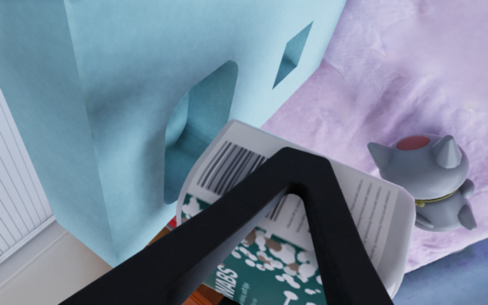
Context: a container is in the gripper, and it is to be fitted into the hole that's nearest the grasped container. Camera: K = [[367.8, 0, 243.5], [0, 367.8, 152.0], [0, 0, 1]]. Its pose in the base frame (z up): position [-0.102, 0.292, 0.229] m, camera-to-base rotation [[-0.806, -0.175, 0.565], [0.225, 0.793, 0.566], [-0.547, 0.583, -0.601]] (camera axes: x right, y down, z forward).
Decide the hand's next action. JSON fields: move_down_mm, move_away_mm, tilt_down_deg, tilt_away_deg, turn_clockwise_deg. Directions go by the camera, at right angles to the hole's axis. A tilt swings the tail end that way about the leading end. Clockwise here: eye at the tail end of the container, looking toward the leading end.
{"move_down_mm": -17.5, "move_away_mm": 4.5, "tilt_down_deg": 9, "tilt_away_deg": 0, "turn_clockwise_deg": 1}
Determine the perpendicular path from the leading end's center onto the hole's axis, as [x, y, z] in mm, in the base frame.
[-2.6, -5.0, -17.2]
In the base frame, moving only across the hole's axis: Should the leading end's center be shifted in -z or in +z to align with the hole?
-z
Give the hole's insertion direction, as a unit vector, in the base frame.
[0.89, -0.46, 0.00]
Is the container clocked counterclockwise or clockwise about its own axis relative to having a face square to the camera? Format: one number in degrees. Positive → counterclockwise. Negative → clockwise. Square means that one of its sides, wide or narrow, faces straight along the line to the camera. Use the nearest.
-31
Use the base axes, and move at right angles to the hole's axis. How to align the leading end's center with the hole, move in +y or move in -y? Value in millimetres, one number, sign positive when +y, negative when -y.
-5
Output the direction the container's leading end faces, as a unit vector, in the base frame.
[0.92, -0.38, 0.13]
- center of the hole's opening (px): (200, 138)
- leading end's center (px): (208, 200)
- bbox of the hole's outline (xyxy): [163, 59, 237, 204]
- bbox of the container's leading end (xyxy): [176, 118, 237, 271]
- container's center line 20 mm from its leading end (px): (258, 223)
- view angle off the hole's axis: 69°
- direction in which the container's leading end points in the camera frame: [-0.89, -0.39, 0.23]
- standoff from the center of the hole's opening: 18 mm
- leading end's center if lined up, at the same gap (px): (237, 163)
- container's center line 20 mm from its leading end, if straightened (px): (254, 231)
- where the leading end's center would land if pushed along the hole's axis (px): (170, 173)
